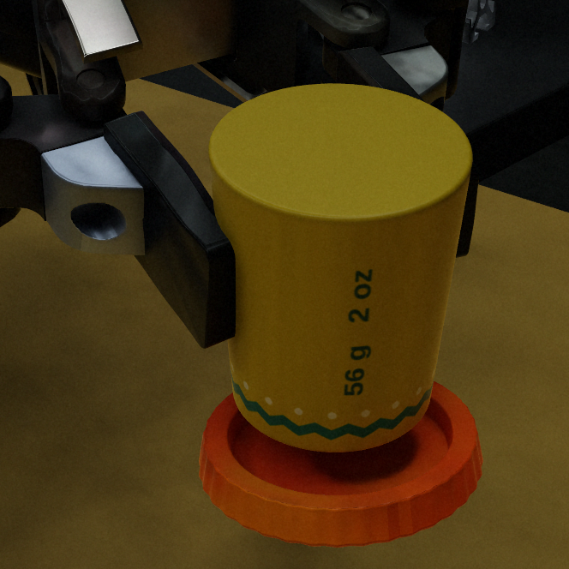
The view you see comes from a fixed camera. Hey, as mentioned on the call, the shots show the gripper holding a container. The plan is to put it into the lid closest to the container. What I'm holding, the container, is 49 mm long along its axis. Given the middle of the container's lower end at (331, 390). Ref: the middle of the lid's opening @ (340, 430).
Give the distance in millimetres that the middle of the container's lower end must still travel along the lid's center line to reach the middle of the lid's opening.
6.9 mm
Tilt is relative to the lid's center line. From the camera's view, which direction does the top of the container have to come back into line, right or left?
Left
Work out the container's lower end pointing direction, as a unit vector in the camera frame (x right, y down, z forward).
[-0.05, 0.79, 0.61]
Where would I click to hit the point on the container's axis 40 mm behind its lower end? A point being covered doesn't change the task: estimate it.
(339, 194)
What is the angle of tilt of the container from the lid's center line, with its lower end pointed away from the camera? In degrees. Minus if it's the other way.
7
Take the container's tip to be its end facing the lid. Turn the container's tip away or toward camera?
toward
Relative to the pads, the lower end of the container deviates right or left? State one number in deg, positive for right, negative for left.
-3
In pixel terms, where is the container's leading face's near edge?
(332, 454)
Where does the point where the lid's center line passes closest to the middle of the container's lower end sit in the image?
(339, 396)
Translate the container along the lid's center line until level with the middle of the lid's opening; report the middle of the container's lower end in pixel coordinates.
(332, 424)
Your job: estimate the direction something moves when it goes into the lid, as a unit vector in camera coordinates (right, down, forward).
[0.01, 0.86, 0.52]
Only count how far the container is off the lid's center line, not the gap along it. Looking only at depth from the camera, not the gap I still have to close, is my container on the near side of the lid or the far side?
It's on the far side.
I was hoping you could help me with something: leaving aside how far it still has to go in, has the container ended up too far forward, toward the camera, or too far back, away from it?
back
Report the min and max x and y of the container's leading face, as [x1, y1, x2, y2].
[233, 332, 431, 453]
